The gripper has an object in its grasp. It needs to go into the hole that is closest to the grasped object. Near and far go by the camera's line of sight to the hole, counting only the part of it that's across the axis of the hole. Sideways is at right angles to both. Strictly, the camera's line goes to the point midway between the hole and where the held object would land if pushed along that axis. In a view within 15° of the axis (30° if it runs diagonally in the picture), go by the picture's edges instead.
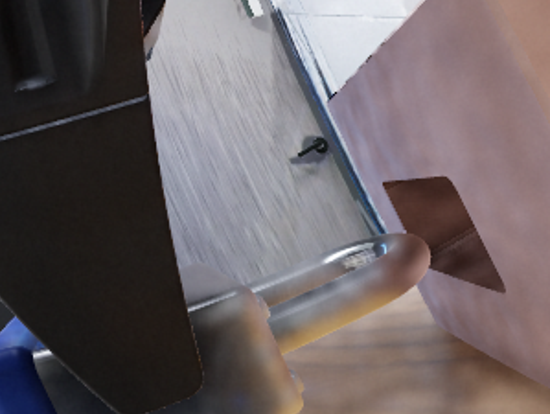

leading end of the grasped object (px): (416, 243)
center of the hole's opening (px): (433, 230)
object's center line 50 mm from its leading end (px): (146, 357)
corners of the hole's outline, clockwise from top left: (380, 181), (449, 175), (509, 295), (423, 266)
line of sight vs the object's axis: 64°
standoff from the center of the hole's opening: 4.0 mm
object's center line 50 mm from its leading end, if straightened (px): (158, 359)
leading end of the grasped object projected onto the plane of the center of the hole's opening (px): (435, 232)

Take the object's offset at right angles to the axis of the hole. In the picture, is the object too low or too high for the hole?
It's too low in the picture.

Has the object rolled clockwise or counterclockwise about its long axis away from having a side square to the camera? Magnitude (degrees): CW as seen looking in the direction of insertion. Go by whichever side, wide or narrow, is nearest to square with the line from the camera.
clockwise, 14°

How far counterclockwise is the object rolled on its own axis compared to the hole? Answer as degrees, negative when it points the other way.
-2

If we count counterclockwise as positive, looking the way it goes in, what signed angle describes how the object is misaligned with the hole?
-2°

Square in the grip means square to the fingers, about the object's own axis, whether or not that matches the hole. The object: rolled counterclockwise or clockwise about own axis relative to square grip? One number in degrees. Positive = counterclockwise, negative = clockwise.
-4

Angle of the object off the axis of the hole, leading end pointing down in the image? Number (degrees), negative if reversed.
1

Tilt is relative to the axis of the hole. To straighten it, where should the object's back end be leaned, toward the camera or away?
It should be leaned away from the camera.
